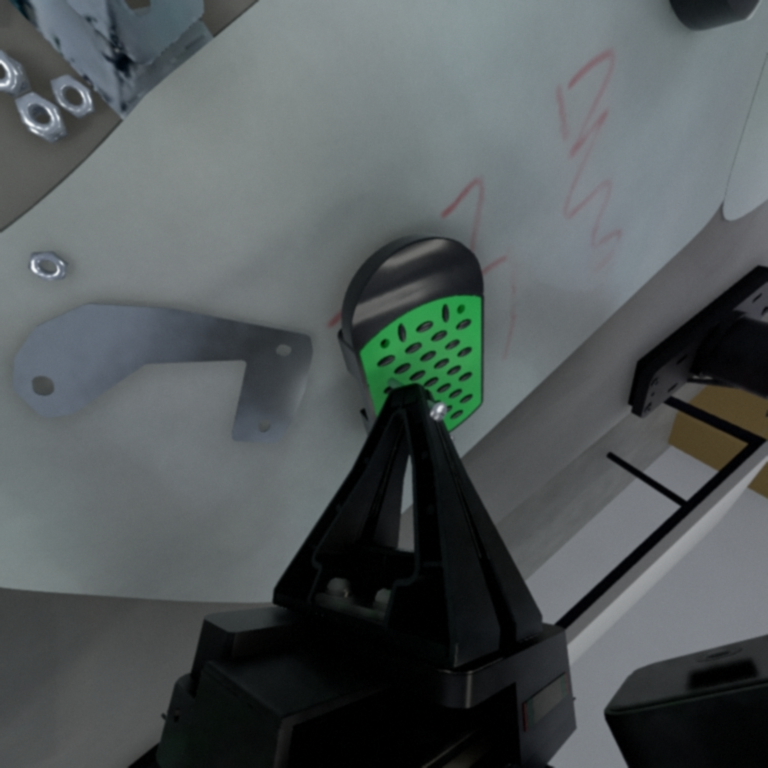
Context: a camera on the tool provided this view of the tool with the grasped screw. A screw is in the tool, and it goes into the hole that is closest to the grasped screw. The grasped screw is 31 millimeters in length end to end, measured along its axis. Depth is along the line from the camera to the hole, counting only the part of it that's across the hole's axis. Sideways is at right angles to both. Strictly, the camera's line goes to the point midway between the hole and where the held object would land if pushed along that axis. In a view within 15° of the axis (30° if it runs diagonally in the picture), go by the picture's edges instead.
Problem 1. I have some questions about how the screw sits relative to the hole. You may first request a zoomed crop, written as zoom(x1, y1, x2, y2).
zoom(320, 290, 470, 440)
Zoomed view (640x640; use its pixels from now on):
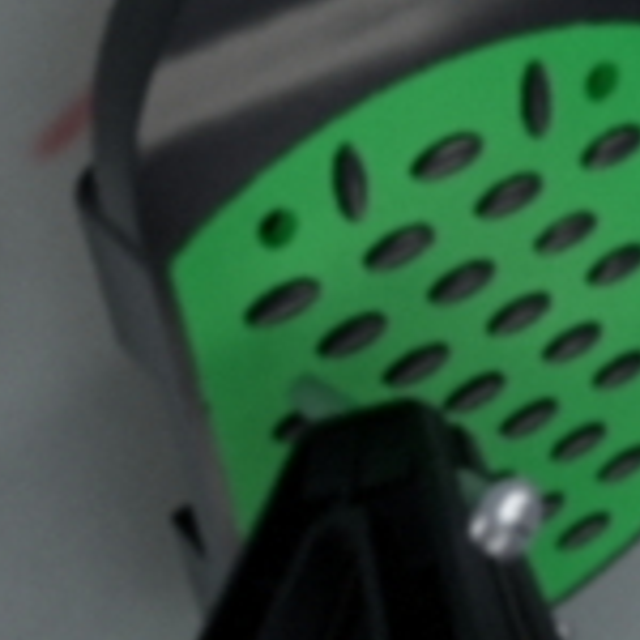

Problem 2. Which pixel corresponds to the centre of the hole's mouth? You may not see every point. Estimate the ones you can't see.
[277, 229]

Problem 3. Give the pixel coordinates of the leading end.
[302, 390]

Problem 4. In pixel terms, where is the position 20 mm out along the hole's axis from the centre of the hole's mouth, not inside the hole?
[391, 321]

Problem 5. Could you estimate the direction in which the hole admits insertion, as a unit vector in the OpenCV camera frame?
[-0.48, -0.48, 0.74]

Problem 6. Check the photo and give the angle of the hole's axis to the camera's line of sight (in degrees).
38°

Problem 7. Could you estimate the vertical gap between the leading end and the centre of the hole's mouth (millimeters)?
4.5 mm

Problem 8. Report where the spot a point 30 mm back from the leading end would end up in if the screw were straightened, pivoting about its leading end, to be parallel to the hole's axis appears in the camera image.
[480, 561]

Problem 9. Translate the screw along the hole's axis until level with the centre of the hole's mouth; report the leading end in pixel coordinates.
[280, 369]

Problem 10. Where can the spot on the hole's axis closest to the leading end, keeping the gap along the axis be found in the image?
[301, 248]

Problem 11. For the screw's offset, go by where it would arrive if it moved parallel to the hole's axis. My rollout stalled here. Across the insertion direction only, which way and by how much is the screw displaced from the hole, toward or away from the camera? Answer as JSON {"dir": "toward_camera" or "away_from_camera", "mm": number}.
{"dir": "away_from_camera", "mm": 12.1}

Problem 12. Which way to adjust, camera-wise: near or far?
Near.

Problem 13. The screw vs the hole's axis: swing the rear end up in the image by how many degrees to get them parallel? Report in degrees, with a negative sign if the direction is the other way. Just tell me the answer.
-7

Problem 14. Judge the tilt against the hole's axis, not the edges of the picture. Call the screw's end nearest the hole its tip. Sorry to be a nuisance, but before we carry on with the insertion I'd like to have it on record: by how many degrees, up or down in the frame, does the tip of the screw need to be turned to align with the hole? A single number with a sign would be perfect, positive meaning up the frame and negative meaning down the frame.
+7°

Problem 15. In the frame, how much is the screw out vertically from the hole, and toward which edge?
10.1 mm, toward the bottom edge

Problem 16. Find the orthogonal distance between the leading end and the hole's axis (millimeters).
15.8 mm
